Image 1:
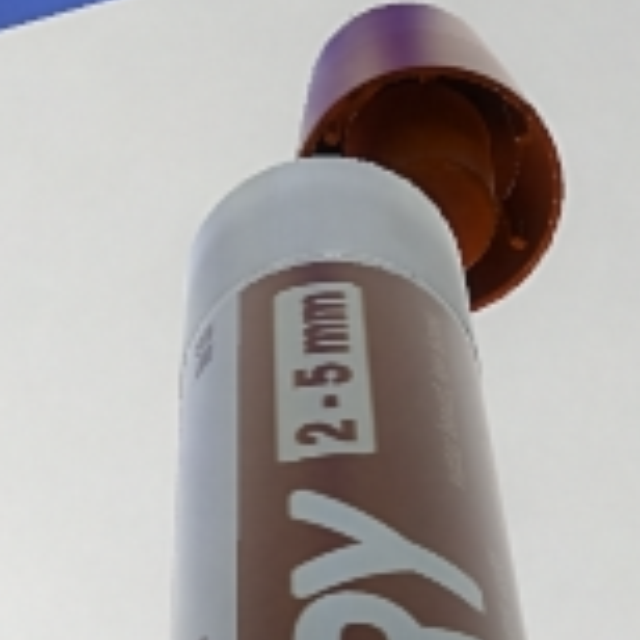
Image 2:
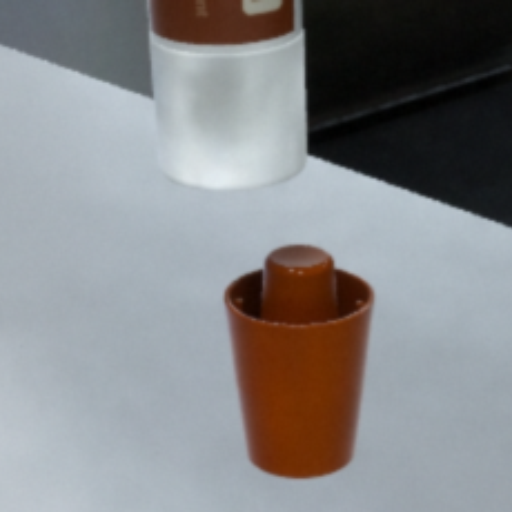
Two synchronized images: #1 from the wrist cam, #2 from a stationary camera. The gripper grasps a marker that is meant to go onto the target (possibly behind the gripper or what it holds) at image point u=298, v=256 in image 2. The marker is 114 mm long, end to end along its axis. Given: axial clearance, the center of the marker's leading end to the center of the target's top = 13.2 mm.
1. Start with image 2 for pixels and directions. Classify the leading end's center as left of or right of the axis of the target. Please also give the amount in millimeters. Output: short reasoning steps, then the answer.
Leading end at (233, 164), target at (298, 256)
Gap along the axis ≈ 13.2 mm
Pushed straight on, it lands at (236, 265)
Its miss has a component of 62.7 px left
Scale that way ≈ 8.04 px/mm
Offset = 62.7 / 8.04 = 7.8 mm
Answer: 7.8 mm left
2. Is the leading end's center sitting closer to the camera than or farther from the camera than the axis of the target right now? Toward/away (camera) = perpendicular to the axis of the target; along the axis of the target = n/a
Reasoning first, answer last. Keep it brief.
Image 2: leading end at (233, 164), target at (298, 256)
Image 1: leading end at (323, 284), target at (433, 223)
Let g be the gap along the axis, d the offset away from image 2's camera, and s the offset to the right in image 2
s ≈ -7.8 mm
In image 2 it looks 11.0 mm out along the axis: 0.92 g + 0.4 d + 0.01 s = 11.0
In image 1 it looks 2.2 mm out along the axis: 0.37 g - 0.72 d + 0.58 s = 2.2
Solving: g = 13.2 mm, d = -2.6 mm
Answer: Closer
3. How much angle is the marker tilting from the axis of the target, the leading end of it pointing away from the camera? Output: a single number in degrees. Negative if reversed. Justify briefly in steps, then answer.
If it were straight, the marker would be seen about 70° from end-on
It's seen about 69° from end-on
Its tail end leans 70 - 69 = 1° closer to the camera, so its leading end points farther from the camera
Answer: 1
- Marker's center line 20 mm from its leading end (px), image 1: (332, 420)
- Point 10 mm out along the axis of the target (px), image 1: (446, 278)
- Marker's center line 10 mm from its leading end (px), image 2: (229, 83)
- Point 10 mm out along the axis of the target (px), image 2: (297, 180)
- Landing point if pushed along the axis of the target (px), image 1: (314, 211)
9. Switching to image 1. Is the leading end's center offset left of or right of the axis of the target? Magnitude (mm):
7.8 mm left
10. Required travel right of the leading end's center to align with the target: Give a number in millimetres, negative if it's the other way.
7.8
